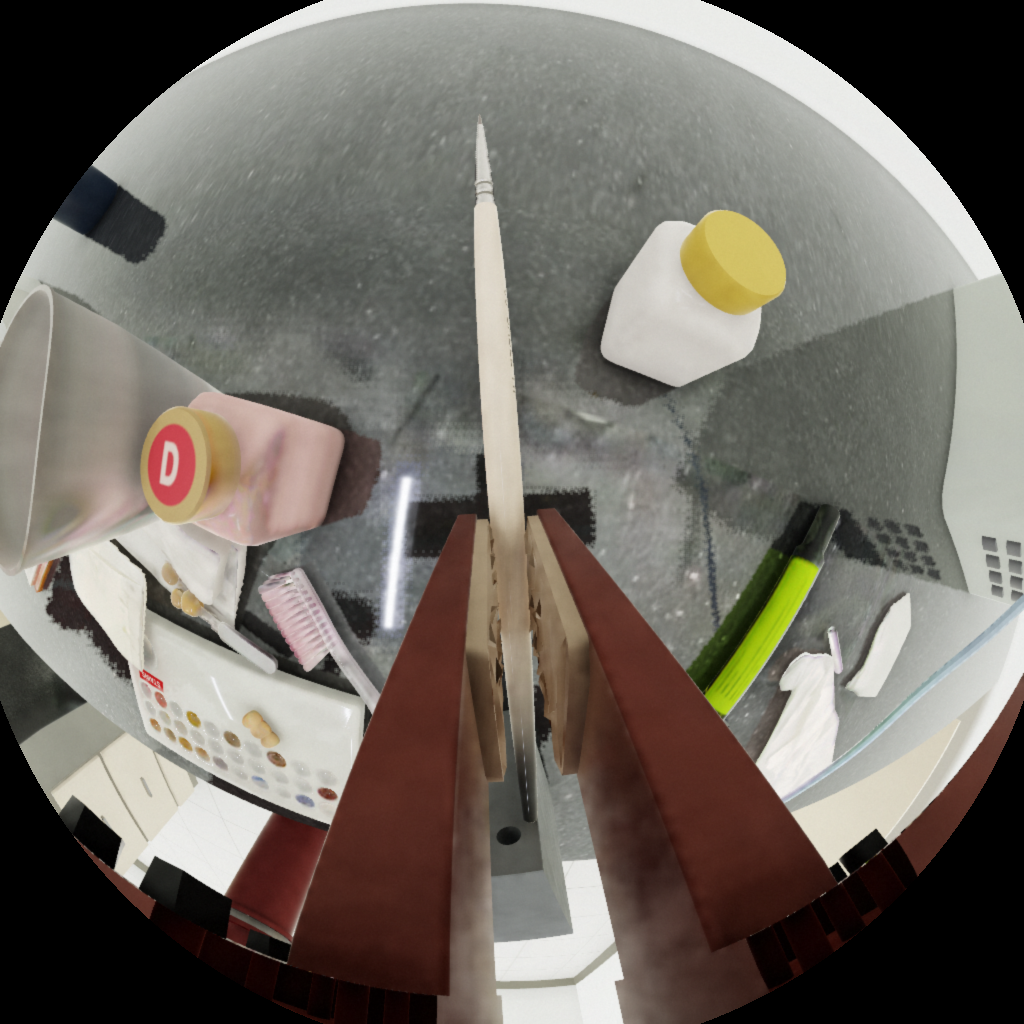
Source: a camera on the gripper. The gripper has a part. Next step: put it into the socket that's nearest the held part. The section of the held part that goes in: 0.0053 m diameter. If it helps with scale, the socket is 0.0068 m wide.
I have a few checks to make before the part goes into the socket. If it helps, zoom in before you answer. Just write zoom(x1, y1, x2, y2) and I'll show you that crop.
zoom(470, 750, 610, 890)
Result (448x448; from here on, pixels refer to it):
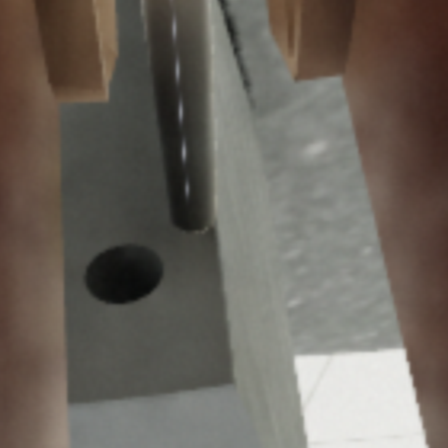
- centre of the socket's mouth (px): (123, 273)
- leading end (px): (194, 223)
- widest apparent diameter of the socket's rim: 81 px
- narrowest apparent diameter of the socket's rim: 58 px
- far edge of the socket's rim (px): (113, 247)
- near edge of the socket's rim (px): (134, 301)
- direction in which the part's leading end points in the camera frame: [0.07, 0.99, 0.10]
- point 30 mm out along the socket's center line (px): (24, 54)
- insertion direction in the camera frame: [0.23, 0.97, 0.10]
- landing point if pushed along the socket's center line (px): (199, 237)
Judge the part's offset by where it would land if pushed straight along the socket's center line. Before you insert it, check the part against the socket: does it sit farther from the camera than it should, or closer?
Farther
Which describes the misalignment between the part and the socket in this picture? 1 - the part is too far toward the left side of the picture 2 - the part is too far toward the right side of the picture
2
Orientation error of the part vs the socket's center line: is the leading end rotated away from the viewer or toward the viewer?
away
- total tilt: 9 degrees
